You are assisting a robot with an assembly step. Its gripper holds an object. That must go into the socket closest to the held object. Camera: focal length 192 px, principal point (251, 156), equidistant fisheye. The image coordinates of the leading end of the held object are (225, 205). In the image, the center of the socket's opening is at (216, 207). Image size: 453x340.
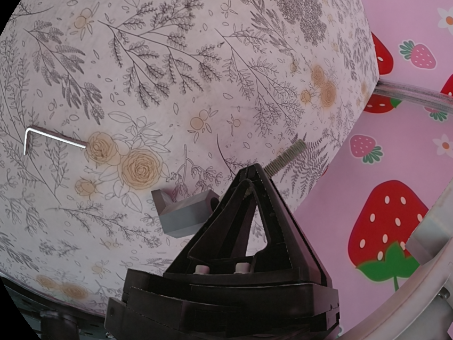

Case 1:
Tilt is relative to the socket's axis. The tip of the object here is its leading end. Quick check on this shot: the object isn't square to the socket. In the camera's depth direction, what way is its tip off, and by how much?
Toward the camera, 8°
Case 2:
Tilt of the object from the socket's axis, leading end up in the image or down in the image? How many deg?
17° down
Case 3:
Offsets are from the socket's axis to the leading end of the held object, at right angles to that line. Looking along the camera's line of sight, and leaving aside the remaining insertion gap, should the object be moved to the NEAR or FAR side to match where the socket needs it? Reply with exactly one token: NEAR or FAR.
FAR
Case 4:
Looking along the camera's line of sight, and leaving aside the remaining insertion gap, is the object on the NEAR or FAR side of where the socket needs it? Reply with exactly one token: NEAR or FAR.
NEAR
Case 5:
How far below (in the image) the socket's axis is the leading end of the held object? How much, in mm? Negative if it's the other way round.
1
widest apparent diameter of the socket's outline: 22 px
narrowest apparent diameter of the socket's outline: 10 px
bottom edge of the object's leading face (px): (231, 214)
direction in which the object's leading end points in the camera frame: [-0.78, 0.63, 0.03]
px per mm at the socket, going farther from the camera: 0.7
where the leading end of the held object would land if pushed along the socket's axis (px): (211, 210)
